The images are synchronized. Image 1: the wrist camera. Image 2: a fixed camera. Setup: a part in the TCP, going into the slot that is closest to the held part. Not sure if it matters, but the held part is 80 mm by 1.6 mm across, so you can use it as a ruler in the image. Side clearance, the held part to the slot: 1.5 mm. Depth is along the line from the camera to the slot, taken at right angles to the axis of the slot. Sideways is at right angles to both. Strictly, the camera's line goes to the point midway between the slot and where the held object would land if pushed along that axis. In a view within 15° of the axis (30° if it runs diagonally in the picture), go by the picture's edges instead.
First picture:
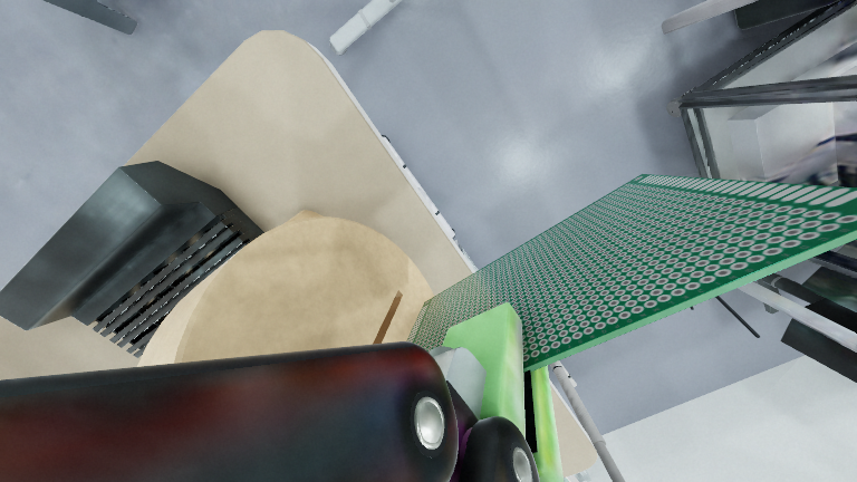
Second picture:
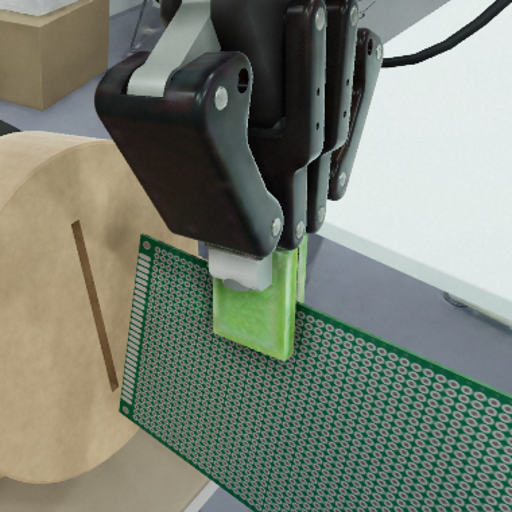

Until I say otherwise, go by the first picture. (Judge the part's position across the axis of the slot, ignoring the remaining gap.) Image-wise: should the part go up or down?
Up

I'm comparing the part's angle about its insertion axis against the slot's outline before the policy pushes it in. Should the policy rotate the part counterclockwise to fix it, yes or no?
Yes.

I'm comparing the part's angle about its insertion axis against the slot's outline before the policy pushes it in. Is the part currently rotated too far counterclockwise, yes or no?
No.

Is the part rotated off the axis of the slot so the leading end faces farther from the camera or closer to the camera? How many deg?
closer, 5 degrees

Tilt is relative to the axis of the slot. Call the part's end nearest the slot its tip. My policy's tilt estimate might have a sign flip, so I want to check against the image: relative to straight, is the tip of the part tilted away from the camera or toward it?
The tip is tilted toward the camera.

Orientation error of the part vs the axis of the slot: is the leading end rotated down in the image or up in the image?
down

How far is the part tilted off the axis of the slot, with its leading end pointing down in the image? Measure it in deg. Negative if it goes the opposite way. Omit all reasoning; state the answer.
+11
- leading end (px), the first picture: (404, 348)
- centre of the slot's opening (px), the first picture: (372, 353)
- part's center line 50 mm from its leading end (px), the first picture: (505, 295)
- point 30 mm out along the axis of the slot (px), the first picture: (421, 340)
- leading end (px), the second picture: (130, 326)
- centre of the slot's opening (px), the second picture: (96, 309)
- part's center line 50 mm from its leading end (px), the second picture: (259, 403)
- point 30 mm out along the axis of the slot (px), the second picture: (154, 337)
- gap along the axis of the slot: 20 mm
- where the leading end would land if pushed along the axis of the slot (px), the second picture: (93, 309)
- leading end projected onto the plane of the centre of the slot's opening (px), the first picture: (373, 356)

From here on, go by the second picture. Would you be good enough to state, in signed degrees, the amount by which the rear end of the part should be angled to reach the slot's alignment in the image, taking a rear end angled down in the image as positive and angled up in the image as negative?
-5°

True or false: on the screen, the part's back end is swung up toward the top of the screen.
False
